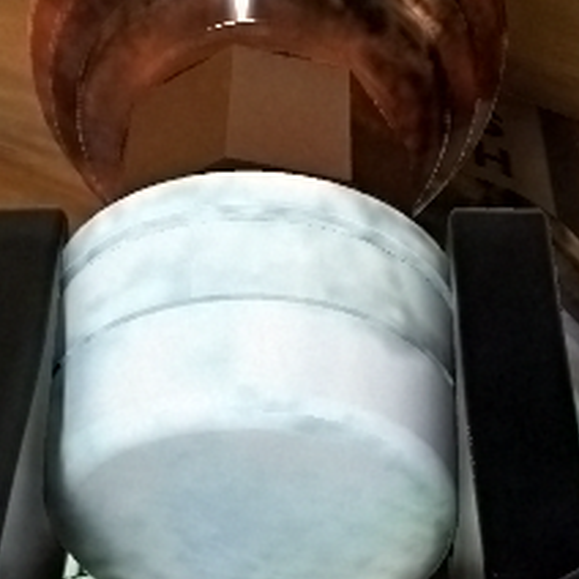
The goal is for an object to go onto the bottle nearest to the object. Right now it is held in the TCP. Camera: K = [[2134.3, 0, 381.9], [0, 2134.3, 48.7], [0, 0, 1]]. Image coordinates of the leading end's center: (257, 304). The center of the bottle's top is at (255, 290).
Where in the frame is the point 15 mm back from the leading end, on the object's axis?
(251, 477)
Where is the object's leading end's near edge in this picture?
(265, 161)
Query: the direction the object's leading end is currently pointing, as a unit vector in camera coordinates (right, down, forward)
[-0.02, -0.69, 0.73]
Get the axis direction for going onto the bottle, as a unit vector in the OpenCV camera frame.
[-0.02, -0.51, 0.86]
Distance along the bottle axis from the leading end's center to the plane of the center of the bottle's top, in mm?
6.9 mm
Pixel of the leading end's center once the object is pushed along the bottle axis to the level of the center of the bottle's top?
(260, 247)
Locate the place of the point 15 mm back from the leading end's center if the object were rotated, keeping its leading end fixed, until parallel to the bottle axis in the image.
(251, 443)
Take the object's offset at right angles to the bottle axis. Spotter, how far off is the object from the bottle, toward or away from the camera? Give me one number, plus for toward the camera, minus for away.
+4.0 mm
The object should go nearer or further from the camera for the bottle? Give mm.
Further, 4.0 mm.
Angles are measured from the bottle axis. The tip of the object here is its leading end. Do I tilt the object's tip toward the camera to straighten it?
No.
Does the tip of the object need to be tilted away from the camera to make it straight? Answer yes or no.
yes
